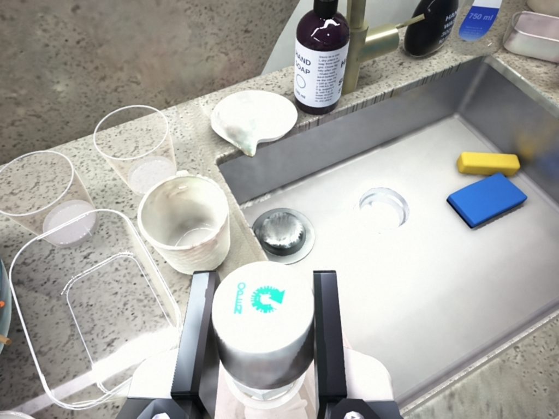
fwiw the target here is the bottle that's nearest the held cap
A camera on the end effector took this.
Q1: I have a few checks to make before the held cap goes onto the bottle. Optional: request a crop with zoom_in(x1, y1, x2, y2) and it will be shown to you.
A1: zoom_in(180, 239, 360, 419)
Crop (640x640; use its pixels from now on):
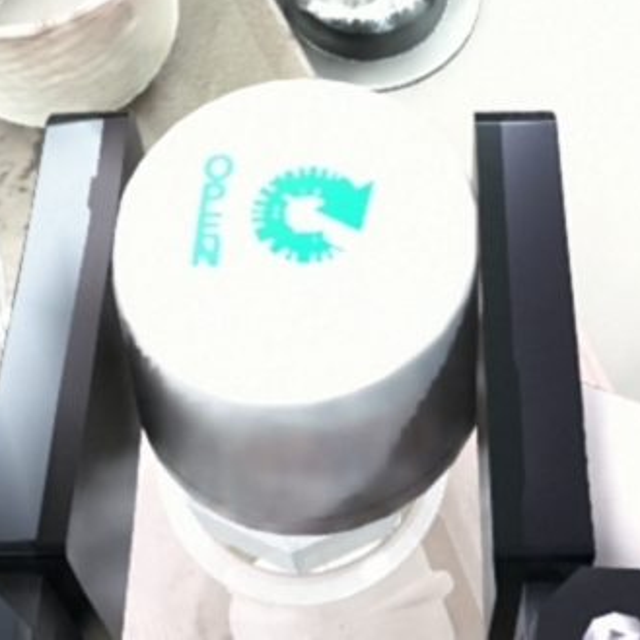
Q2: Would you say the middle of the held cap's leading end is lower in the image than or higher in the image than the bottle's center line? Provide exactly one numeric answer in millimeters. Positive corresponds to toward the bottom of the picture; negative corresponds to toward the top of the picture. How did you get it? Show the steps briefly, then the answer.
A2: Lower end at [311, 355], bottle at [294, 398]
Gap along the axis ≈ 8.3 mm
Pushed straight on, it lands at [314, 375]
Its miss has a component of 22.1 px toward the top of the picture
Scale that way ≈ 10.68 px/mm
Offset = 22.1 / 10.68 = 2.1 mm
=> -2.1
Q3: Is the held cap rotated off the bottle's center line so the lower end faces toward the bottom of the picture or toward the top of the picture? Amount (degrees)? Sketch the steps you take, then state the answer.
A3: Lower end at [311, 355]
20 mm back along its center line: [298, 246]
If it were straight, that would be at [303, 294]
The difference has a component of 50.0 px toward the top of the picture
At about 12.26 px/mm, that's 50.0 / 12.26 = 4.1 mm
Its back end leans asin(4.1 / 20) = 12° that way, so its lower end points toward the bottom of the picture
=> Down, 12°
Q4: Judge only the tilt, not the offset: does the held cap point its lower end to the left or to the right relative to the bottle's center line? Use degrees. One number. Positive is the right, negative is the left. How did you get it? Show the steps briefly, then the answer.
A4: Lower end at [311, 355]
20 mm back along its center line: [298, 246]
If it were straight, that would be at [303, 294]
The difference has a component of 6.2 px to the left
At about 12.37 px/mm, that's 6.2 / 12.37 = 0.5 mm
Its back end leans asin(0.5 / 20) = 1° that way, so its lower end points to the right
=> 1
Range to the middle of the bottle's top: 14.1 cm
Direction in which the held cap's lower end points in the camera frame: [0.03, 0.69, 0.72]
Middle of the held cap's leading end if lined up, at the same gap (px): [290, 378]
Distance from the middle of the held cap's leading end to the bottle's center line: 2.8 mm
